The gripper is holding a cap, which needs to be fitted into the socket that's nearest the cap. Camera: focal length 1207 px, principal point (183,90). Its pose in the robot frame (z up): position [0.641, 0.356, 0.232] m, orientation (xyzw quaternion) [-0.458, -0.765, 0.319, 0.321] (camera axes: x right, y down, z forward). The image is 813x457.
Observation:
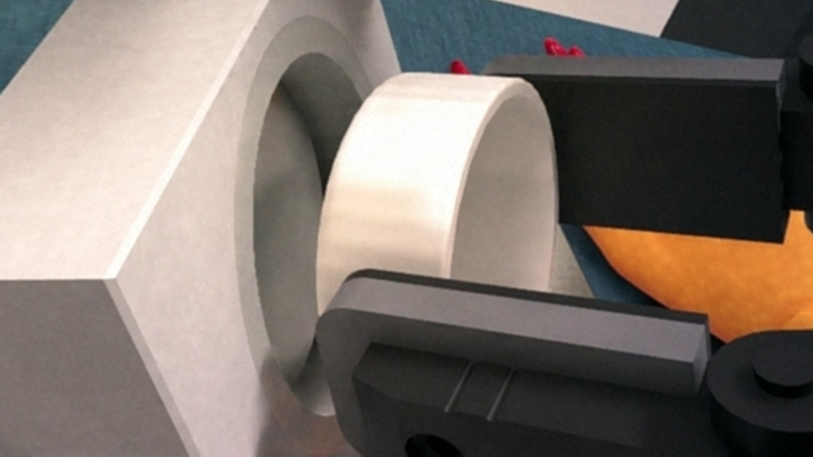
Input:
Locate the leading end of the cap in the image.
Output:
(385,232)
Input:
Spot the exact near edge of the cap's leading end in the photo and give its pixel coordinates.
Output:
(312,232)
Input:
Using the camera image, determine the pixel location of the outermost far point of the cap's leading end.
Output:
(444,233)
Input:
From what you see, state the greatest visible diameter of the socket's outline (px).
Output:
364 px
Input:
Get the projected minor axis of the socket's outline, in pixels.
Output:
134 px
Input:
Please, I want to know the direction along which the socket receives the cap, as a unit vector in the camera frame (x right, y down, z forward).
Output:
[-0.88, 0.08, 0.47]
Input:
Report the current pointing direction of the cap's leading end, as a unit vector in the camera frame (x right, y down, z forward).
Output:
[-0.83, -0.08, 0.55]
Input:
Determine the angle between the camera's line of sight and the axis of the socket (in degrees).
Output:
68.5°
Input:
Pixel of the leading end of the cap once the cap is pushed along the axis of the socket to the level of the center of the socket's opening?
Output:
(341,233)
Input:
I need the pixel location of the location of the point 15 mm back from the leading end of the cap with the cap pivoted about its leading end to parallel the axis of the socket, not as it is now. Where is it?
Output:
(506,229)
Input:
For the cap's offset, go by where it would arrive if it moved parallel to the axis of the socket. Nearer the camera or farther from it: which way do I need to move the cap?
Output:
Nearer the camera.
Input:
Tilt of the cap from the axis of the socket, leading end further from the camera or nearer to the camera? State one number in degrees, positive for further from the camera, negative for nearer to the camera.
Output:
4.5
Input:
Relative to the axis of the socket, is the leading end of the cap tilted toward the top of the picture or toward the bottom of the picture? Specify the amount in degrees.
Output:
Up, 9.3°
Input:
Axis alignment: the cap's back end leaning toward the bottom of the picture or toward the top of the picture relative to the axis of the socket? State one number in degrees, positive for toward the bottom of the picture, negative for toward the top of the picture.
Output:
9.3
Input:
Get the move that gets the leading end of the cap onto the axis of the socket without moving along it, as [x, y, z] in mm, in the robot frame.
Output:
[3.1, -1.4, 2.4]
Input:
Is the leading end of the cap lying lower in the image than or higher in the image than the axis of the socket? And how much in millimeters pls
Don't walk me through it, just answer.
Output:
Lower, 0.4 mm
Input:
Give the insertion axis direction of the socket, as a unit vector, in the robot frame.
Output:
[0.00, -0.86, -0.51]
